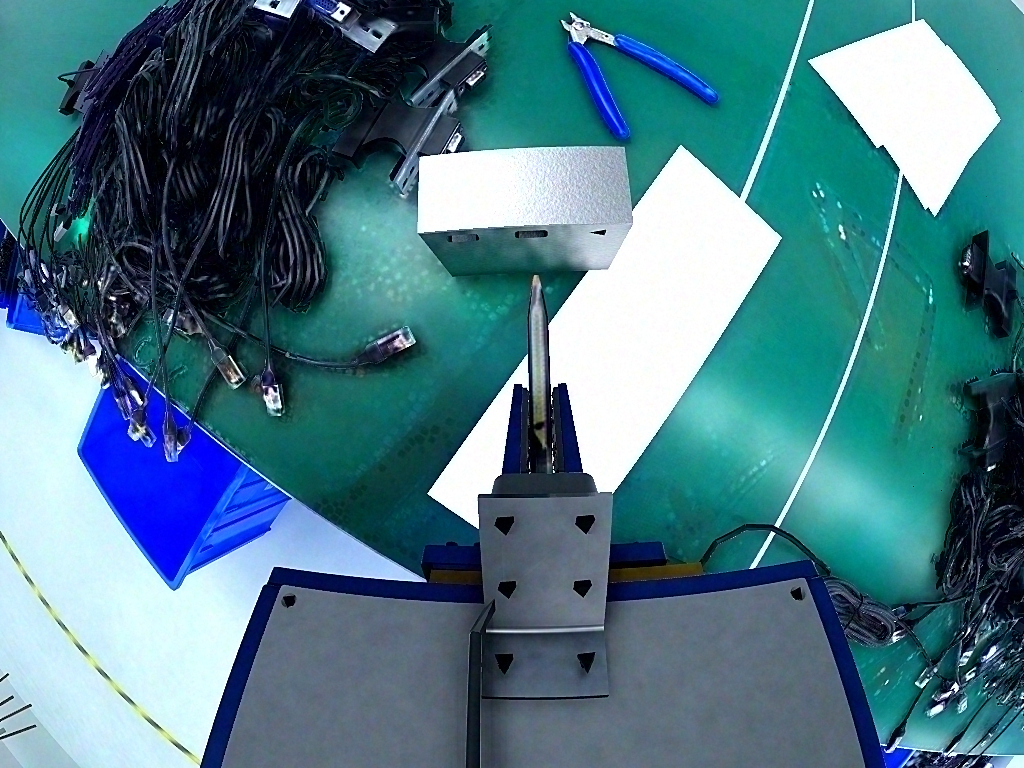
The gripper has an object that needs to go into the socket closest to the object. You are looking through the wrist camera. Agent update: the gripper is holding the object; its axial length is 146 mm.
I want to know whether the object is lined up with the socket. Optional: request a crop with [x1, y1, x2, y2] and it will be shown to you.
[460, 220, 590, 350]
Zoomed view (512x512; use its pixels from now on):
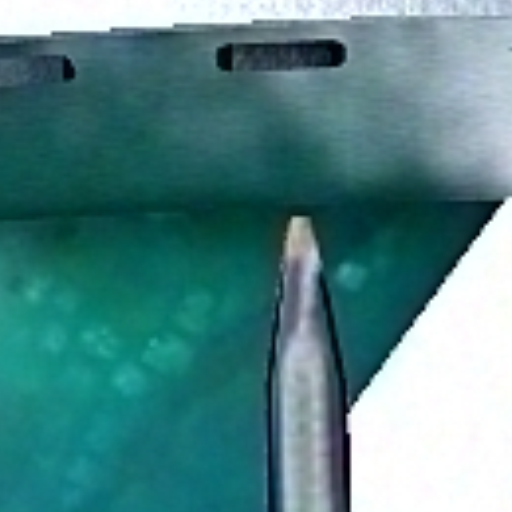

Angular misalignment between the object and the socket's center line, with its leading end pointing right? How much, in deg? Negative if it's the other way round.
0

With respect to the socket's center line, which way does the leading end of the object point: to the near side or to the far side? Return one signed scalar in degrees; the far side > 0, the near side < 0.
0
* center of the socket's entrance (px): (280, 56)
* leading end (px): (300, 218)
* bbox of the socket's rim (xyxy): [213, 39, 346, 72]
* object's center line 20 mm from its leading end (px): (305, 384)
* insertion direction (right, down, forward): [-0.03, -1.00, 0.01]
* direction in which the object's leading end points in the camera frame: [-0.03, -1.00, 0.02]
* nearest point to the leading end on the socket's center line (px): (287, 220)
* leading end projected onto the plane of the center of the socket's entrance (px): (292, 53)
